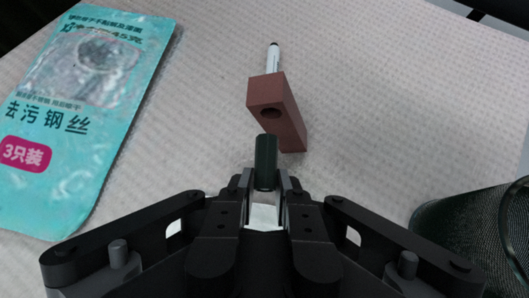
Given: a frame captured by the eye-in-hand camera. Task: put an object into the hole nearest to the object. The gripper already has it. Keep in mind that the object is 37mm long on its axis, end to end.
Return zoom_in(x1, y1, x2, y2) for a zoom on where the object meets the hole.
zoom_in(190, 70, 350, 230)
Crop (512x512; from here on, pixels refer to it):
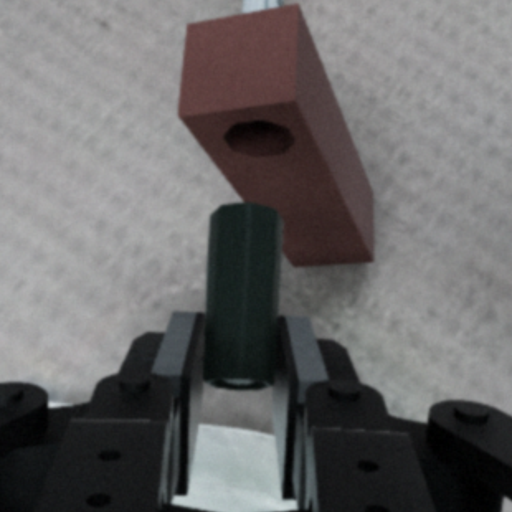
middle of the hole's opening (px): (259, 139)
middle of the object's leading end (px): (246, 217)
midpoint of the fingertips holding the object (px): (238, 370)
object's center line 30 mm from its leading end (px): (240, 352)
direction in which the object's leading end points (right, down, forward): [0.05, -0.93, 0.37]
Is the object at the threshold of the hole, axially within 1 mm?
no
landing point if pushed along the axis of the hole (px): (252, 124)
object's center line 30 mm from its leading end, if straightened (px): (238, 352)
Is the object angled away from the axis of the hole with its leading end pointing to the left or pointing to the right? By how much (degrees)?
left, 1 degree
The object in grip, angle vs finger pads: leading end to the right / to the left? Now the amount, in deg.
0 degrees
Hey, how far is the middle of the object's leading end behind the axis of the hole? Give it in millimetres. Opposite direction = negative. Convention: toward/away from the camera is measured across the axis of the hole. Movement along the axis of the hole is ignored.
-6.5
